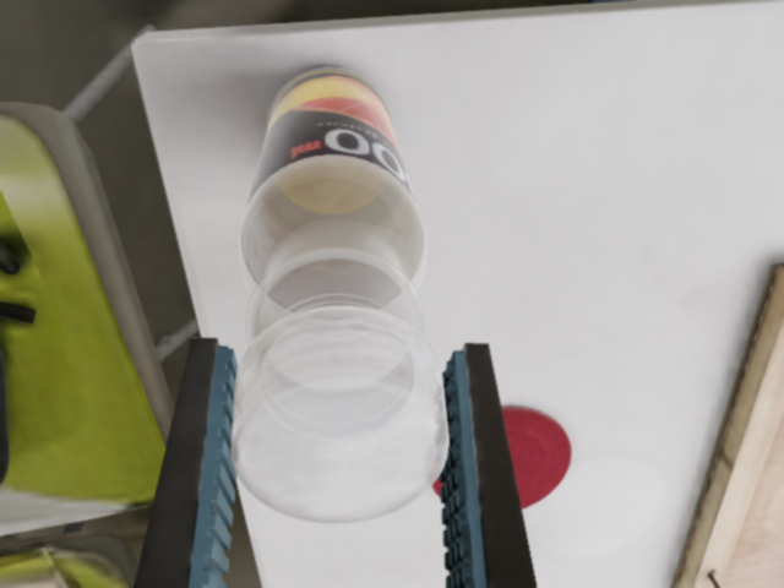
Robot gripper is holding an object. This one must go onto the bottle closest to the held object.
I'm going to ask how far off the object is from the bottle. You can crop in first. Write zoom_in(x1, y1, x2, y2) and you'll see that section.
zoom_in(250, 210, 520, 480)
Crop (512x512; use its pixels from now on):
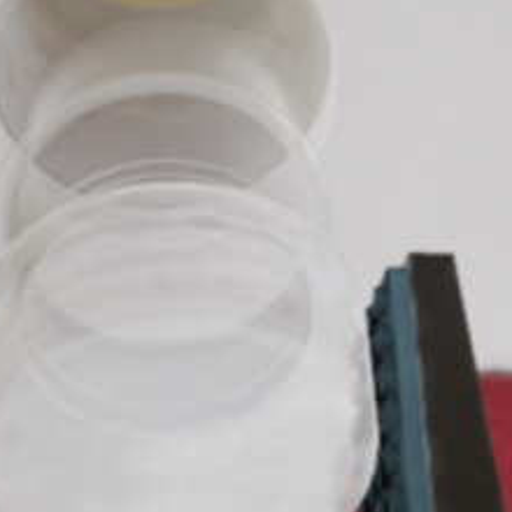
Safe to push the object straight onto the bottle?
Not yet. Swing the object's rear end 5.1° toward the camera, pivoting on its leading end. Shift the object 0.6 mm toward the camera. Then guide it straight on.
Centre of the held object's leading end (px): [170, 330]
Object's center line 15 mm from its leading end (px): [174, 433]
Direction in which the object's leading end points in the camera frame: [-0.09, -0.58, 0.81]
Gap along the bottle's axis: 3.7 mm
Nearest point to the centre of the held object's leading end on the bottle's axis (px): [167, 325]
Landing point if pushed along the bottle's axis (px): [170, 309]
